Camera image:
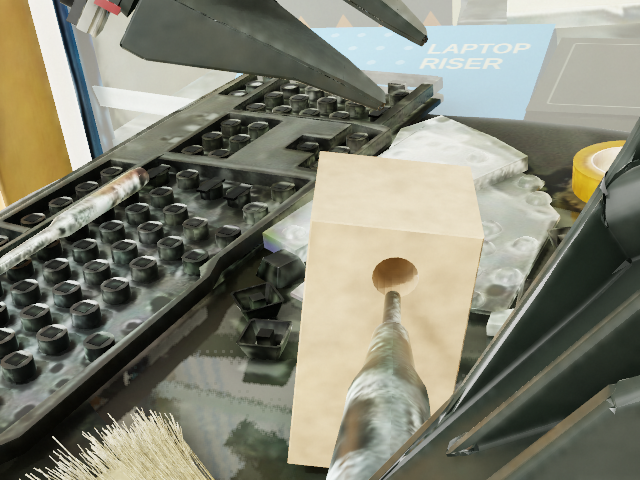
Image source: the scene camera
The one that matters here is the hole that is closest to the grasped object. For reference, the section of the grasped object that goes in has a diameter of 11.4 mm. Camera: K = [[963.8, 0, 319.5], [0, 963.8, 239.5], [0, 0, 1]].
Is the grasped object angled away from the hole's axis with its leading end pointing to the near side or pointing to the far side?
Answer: Far side

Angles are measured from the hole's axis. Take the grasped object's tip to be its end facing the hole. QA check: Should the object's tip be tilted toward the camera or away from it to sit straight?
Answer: The tip should be tilted 6.6° toward the camera.

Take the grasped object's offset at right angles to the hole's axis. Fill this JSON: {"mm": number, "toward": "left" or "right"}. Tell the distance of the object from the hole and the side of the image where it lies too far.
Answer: {"mm": 0.8, "toward": "left"}

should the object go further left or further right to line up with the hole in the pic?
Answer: further right

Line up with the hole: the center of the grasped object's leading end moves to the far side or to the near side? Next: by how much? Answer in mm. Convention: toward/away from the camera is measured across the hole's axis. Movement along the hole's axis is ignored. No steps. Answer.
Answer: Near side, 0.8 mm

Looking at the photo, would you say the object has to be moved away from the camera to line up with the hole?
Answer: No
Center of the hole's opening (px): [395, 277]
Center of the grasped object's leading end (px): [392, 298]
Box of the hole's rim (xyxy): [372, 257, 418, 297]
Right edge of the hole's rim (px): [419, 277]
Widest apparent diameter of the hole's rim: 46 px
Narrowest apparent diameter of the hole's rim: 40 px
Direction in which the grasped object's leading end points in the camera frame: [0.09, -0.37, 0.92]
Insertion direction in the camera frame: [0.06, -0.48, 0.88]
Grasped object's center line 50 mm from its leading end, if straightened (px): [395, 416]
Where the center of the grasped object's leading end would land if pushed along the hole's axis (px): [392, 280]
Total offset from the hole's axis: 1.2 mm
